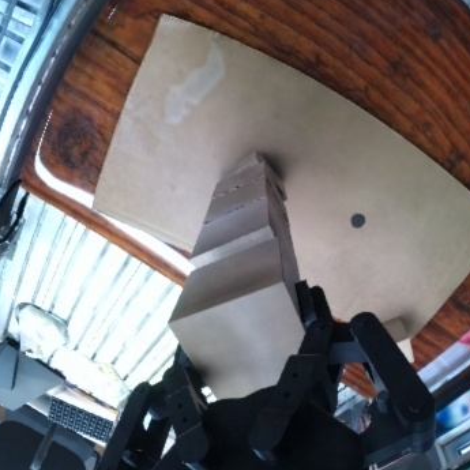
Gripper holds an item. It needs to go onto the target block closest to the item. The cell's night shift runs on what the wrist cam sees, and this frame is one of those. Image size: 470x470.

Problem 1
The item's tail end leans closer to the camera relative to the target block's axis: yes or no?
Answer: Yes
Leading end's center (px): (253, 294)
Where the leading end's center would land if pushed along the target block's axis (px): (253, 279)
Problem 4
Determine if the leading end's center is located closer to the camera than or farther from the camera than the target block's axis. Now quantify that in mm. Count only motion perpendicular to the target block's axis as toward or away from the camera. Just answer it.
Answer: 0 mm
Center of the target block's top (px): (248, 279)
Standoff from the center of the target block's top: 18 mm
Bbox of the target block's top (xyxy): [188, 224, 304, 325]
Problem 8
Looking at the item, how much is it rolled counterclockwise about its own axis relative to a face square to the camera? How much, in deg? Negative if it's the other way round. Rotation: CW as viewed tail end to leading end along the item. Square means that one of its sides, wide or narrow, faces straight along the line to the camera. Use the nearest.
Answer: 26
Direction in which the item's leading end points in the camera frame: [0.09, -0.43, 0.90]
